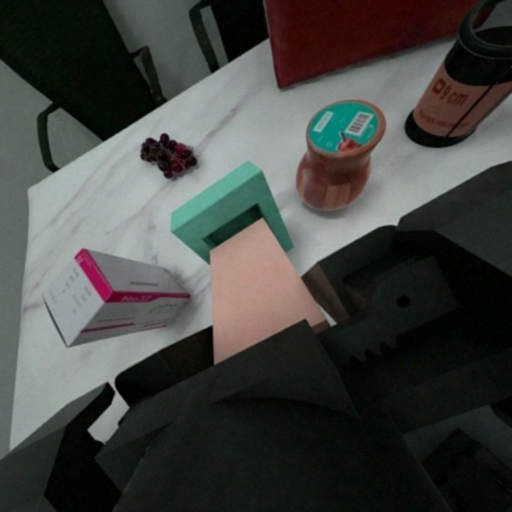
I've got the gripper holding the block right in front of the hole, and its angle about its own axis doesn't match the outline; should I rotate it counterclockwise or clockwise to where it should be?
Rotate it 2.4° clockwise.
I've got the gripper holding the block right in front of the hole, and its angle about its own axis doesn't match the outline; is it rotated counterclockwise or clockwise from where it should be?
It's rotated 2.4° counterclockwise from where it should be.
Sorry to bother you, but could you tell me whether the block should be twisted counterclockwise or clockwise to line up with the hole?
Clockwise
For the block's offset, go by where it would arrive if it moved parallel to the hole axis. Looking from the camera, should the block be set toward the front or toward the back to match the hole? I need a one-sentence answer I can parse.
It should be set toward the front.
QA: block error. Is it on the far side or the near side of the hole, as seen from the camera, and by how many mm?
Far side, 12 mm
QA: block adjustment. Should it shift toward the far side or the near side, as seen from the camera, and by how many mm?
Near side, 12 mm
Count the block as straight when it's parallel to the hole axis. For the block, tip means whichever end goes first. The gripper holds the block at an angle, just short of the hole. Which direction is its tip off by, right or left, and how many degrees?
Right, 4.9 degrees
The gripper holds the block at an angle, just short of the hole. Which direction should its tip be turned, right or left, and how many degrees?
Left, 4.9 degrees
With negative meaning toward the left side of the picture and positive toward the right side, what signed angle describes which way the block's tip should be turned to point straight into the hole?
-4.9°
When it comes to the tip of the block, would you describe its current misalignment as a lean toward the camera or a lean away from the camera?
Away
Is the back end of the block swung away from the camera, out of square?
No
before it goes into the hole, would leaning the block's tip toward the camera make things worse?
no
